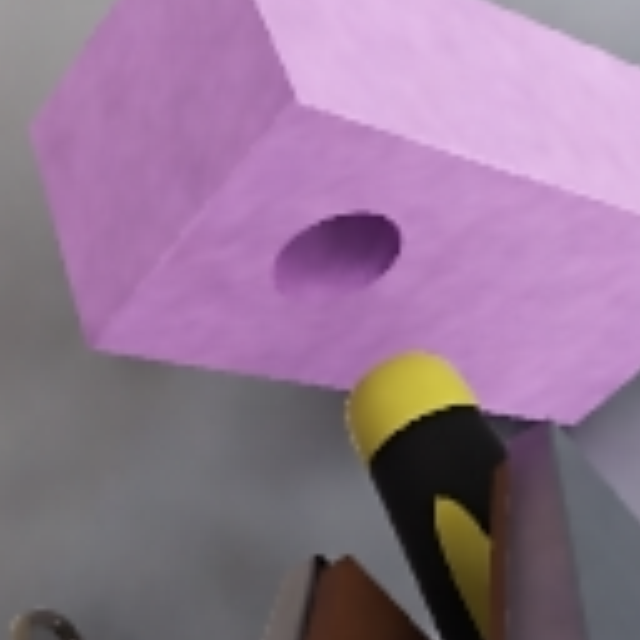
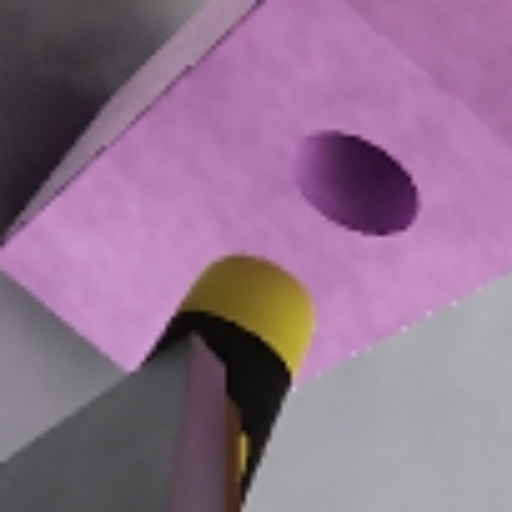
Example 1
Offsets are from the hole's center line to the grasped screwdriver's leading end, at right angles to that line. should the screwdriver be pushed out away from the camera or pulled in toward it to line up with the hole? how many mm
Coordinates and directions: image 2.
pulled in toward the camera, 2 mm
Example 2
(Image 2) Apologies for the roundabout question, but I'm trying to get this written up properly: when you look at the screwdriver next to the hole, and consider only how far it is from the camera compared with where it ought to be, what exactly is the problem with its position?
It's too far from the camera
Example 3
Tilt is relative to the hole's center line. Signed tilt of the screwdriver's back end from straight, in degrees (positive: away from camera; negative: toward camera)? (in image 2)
+6.5°
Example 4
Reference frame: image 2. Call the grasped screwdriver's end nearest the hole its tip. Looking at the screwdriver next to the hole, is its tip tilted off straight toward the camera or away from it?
Its tip is tilted off toward the camera.
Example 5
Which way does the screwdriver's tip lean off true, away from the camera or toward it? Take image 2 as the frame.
Toward
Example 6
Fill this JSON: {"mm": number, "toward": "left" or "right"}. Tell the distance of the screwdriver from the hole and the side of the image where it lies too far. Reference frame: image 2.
{"mm": 3, "toward": "left"}
